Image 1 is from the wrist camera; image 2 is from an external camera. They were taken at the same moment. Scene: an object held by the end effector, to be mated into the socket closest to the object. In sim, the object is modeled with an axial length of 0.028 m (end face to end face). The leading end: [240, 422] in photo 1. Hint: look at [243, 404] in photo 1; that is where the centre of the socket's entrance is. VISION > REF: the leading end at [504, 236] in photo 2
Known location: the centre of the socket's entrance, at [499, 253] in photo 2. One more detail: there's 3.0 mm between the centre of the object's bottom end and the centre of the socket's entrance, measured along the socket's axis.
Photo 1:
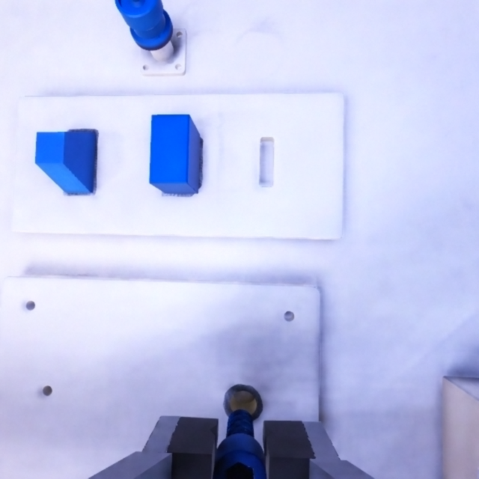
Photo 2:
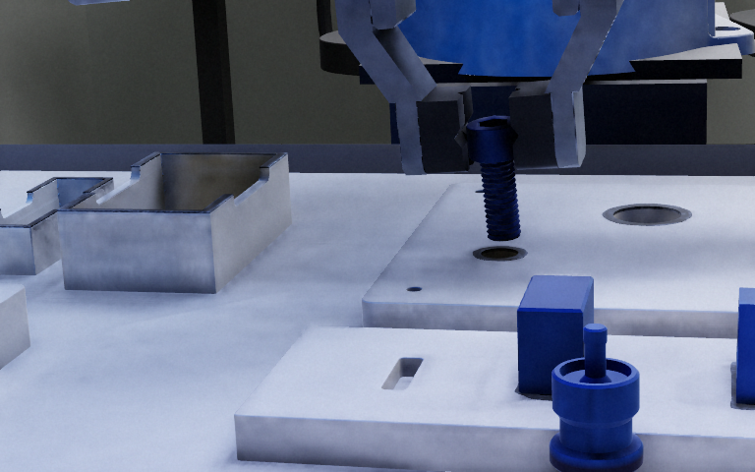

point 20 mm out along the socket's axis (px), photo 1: [238, 442]
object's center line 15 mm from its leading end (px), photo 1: [240, 448]
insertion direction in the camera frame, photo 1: [0.07, 0.05, 1.00]
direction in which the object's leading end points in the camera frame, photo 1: [0.01, 0.13, 0.99]
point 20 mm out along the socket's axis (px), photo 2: [497, 170]
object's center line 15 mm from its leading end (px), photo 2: [498, 176]
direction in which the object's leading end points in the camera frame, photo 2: [0.12, 0.94, 0.33]
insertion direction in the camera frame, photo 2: [0.05, 0.96, 0.26]
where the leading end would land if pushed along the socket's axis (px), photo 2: [504, 248]
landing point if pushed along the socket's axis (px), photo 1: [240, 416]
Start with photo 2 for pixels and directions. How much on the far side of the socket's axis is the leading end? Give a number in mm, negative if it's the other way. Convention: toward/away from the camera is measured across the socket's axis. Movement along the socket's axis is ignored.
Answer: 4
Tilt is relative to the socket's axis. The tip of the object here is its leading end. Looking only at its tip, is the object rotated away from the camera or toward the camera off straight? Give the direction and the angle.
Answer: Away from the camera, 4°
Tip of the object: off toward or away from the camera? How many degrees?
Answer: Away, 4°
